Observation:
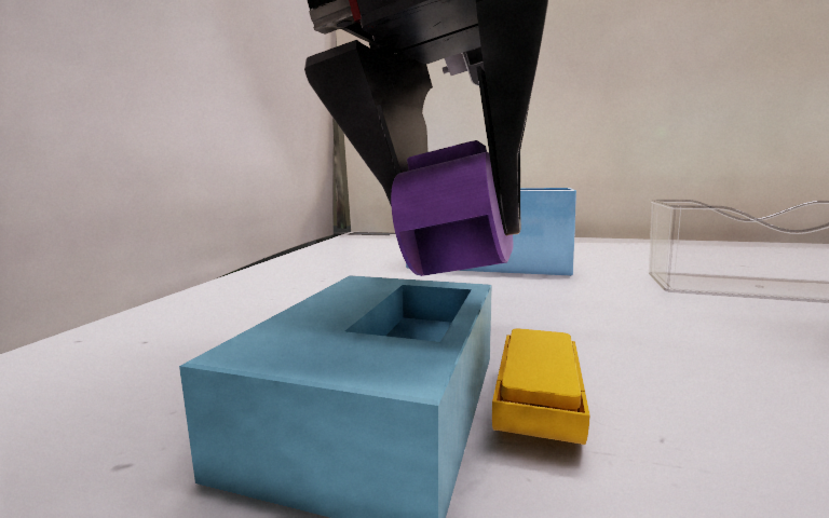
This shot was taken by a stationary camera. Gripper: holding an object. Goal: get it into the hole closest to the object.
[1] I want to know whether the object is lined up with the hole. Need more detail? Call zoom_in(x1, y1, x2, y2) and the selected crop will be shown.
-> zoom_in(300, 50, 690, 440)
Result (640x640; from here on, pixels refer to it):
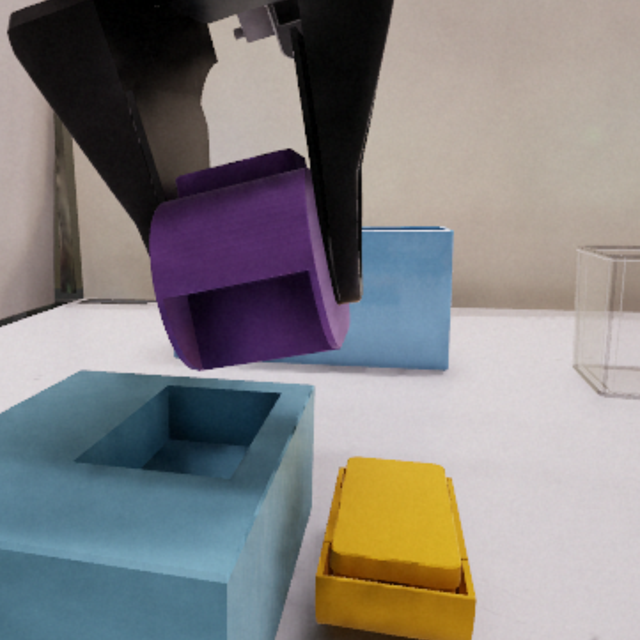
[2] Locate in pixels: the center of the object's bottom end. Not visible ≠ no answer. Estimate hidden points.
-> (278, 347)
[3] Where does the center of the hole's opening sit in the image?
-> (192, 422)
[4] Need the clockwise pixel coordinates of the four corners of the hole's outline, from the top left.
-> (72, 461), (168, 385), (281, 393), (230, 478)
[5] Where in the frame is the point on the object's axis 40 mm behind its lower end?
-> (244, 180)
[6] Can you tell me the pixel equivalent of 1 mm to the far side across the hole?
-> 1.2
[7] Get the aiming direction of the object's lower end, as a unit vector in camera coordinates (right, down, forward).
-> [0.21, 0.97, 0.12]
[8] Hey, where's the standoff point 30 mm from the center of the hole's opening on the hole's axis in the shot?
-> (191, 309)
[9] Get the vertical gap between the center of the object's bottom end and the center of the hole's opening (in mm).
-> 22 mm
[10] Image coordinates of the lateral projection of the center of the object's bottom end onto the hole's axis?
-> (191, 339)
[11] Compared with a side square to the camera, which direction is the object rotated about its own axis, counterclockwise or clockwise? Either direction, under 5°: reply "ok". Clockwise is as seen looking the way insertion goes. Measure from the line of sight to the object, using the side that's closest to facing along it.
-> Clockwise
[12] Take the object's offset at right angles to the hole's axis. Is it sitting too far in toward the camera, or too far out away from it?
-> Too far in toward the camera
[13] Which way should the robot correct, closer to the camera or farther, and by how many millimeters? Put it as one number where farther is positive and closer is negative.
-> +10 mm
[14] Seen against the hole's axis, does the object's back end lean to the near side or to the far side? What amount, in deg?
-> Far side, 4°
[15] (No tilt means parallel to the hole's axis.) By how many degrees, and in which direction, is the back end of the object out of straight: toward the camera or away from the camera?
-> 4°, away from the camera
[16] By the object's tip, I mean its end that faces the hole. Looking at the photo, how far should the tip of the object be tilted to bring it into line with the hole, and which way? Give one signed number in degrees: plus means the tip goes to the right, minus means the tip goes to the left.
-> -12°
